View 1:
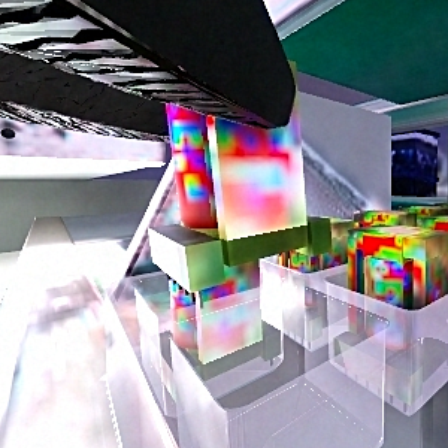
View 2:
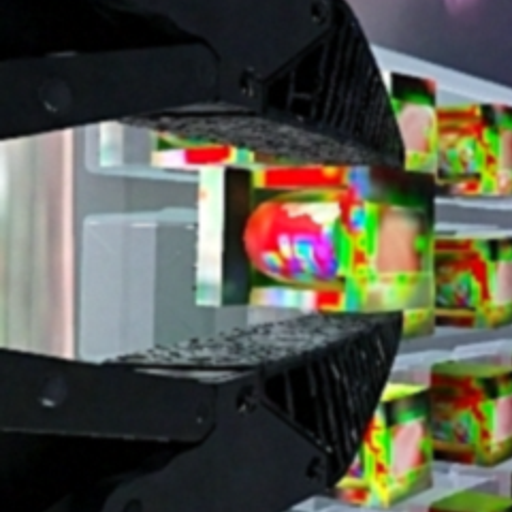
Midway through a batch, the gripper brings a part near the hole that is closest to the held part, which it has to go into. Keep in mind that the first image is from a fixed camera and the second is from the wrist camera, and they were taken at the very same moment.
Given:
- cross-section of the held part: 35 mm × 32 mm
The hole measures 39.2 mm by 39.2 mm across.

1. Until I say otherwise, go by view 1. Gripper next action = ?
Tilt the part's back end 2.8° to the right and 2.1° away from the viewer, pivoting on its leading end. Move the part 7.6 mm to the right and 11.2 mm toward the viewer. Then push it straight in.
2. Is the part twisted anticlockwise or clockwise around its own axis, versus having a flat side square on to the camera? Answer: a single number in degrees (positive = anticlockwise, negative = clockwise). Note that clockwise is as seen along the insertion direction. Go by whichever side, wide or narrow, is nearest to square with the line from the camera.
22.9
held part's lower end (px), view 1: (245, 274)
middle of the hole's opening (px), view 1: (278, 324)
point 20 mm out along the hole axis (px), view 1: (276, 243)
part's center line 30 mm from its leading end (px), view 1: (234, 161)
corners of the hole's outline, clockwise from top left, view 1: (162, 325), (301, 284), (394, 322), (227, 415)
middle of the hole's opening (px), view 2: (231, 288)
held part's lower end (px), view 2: (253, 237)
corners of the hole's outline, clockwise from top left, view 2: (157, 207), (297, 215), (294, 356), (153, 375)
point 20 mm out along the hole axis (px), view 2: (286, 290)
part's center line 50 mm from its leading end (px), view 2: (395, 239)
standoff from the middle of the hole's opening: 10.2 mm
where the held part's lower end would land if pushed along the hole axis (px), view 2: (226, 237)
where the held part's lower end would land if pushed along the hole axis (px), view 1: (247, 310)
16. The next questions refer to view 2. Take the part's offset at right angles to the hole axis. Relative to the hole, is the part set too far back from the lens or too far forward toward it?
Too far forward toward the lens, 2.2 mm.
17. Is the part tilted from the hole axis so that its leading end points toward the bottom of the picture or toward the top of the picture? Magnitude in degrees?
up, 0.7°
